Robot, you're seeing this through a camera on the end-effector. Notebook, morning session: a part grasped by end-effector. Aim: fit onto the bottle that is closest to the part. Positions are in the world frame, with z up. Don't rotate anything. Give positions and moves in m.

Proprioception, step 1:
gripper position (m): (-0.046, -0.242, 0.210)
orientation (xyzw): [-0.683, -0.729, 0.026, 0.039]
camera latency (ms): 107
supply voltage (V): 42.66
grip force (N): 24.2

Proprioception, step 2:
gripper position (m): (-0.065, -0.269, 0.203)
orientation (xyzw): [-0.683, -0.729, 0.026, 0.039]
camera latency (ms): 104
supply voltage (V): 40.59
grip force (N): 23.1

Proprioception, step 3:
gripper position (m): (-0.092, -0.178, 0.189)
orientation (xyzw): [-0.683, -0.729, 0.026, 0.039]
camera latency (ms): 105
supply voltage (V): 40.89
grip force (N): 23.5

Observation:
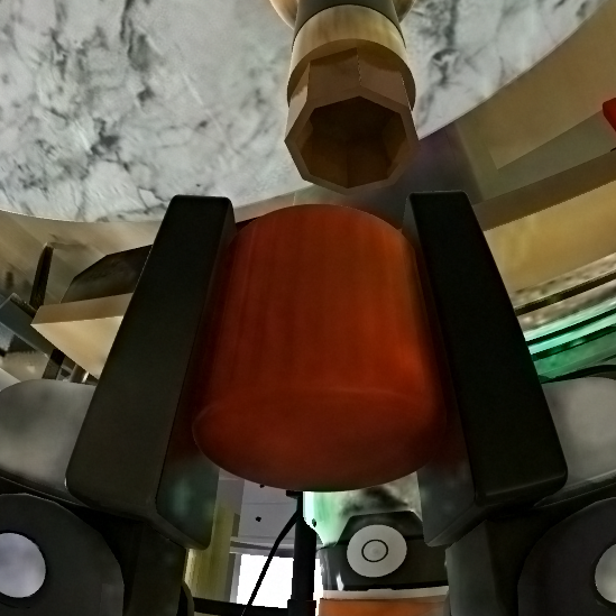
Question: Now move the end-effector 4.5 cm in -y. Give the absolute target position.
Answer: (-0.092, -0.223, 0.189)
